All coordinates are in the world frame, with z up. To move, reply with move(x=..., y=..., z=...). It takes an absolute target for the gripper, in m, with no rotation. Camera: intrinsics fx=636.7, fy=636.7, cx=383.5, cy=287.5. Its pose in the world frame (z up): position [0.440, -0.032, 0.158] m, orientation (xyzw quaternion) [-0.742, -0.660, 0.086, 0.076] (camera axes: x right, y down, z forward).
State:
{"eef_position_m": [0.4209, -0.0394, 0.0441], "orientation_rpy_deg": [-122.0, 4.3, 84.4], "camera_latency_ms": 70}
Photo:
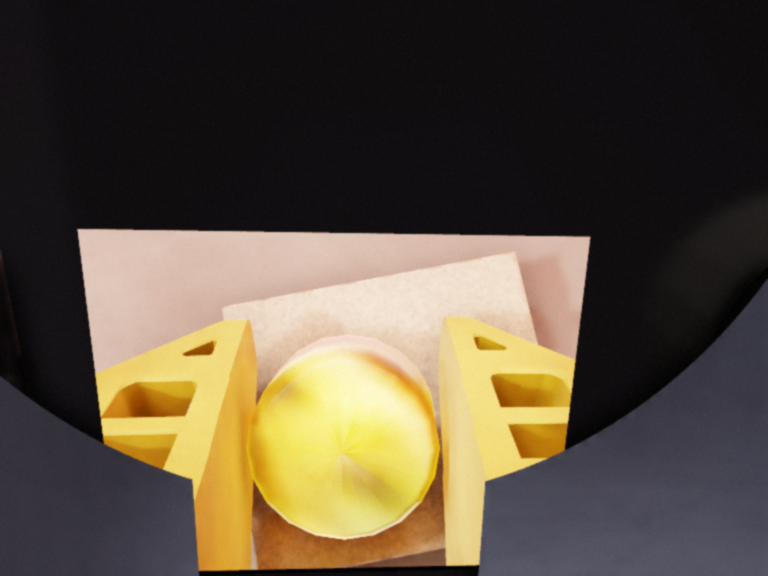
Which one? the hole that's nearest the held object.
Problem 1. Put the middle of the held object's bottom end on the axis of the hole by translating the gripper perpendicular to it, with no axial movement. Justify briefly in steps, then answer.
Now at [0.4209, -0.0394, 0.0441]
Move by [-0.0002, 0.0001, 0.0000]
x: 0.4209 - 0.0002 = 0.4207
y: -0.0394 + 0.0001 = -0.0393
z: 0.0441 + 0.0000 = 0.0441
Answer: move(x=0.4207, y=-0.0393, z=0.0441)
